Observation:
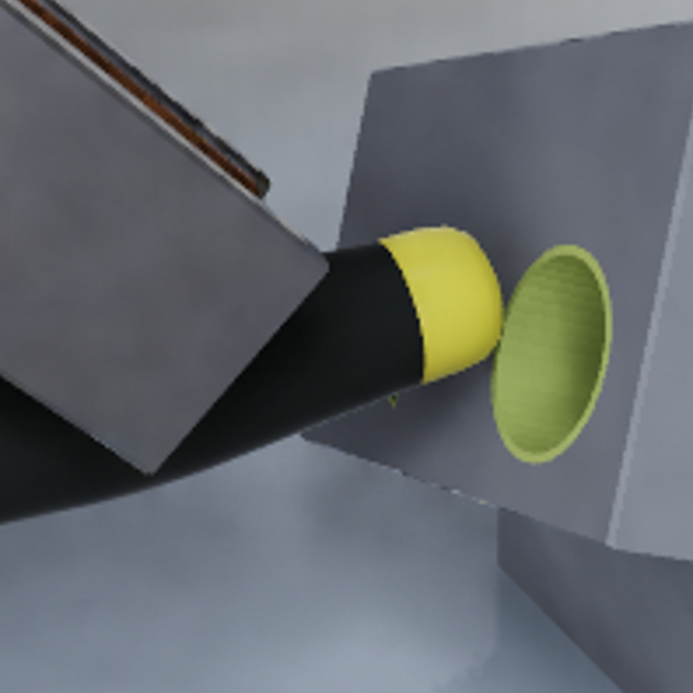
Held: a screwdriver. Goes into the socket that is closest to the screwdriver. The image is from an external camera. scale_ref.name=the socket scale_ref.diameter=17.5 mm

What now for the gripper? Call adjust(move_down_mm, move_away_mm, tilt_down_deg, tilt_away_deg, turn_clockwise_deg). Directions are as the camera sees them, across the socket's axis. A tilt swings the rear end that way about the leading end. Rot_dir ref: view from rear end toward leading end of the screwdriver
adjust(4.8, -10.2, -27, -6, 0)
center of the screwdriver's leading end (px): (488, 285)
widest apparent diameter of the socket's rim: 202 px
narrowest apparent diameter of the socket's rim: 103 px
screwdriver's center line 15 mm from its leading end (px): (336, 331)
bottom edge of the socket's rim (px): (526, 452)
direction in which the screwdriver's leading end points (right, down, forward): [0.92, -0.29, 0.27]
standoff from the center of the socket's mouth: 1.7 mm
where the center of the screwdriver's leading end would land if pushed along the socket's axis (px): (504, 289)
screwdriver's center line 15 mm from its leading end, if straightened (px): (340, 253)
